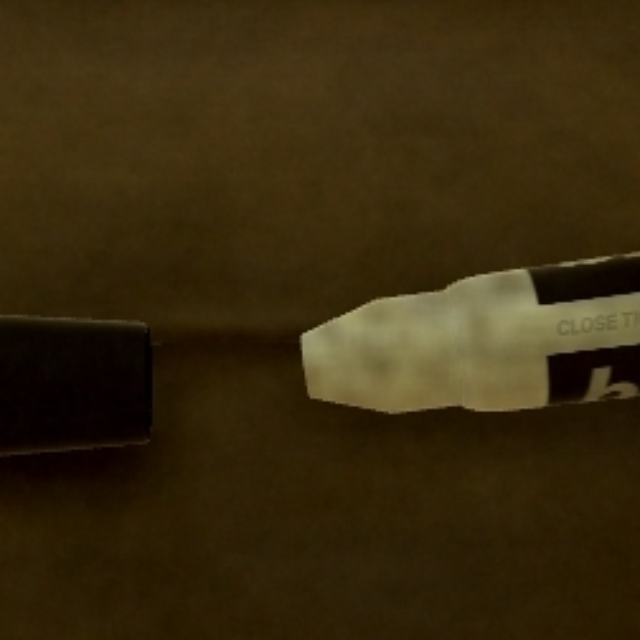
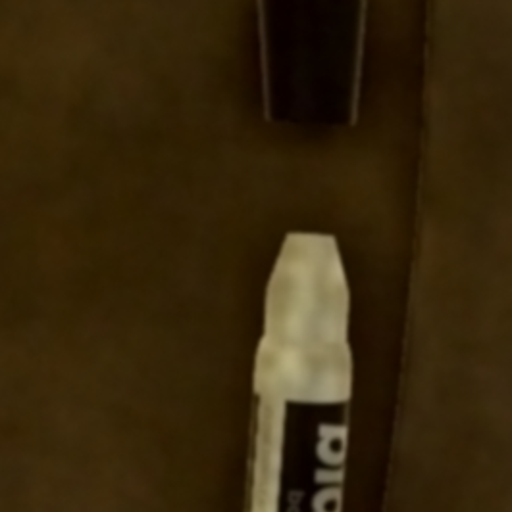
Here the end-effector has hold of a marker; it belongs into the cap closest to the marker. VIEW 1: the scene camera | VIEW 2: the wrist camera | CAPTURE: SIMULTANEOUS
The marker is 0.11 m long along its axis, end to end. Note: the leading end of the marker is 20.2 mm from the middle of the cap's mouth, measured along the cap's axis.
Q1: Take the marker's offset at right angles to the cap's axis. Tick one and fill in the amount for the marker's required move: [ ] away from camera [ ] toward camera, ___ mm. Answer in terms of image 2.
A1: Away from camera, 2 mm

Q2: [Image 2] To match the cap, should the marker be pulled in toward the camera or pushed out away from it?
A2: Pushed out

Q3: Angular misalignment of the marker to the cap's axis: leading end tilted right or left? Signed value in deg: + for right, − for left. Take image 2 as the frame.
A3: 0

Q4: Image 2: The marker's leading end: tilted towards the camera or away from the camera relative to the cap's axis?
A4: Away

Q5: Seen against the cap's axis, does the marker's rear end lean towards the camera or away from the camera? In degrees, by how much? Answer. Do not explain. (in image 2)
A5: Towards, 10°

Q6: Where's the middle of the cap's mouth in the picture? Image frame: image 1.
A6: (146, 382)

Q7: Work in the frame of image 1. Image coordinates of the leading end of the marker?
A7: (305, 366)

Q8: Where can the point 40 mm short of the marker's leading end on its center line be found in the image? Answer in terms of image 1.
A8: (627, 325)

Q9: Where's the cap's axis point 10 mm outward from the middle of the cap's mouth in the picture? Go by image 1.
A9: (225, 381)

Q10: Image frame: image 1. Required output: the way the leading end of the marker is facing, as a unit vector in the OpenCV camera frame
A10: [-0.99, 0.13, 0.10]

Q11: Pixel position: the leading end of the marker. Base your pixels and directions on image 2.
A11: (310, 235)

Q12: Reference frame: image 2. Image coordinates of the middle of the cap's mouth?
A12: (310, 121)

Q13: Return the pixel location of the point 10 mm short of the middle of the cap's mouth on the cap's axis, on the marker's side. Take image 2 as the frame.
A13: (308, 176)

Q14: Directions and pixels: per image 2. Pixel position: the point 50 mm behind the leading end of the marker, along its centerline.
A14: (292, 507)

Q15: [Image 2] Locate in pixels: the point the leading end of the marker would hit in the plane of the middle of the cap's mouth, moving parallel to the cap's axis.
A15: (314, 121)

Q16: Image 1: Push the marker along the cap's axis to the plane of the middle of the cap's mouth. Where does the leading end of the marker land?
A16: (145, 368)

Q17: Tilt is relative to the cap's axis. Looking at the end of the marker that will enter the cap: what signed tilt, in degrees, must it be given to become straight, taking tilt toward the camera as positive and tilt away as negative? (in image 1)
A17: 7°
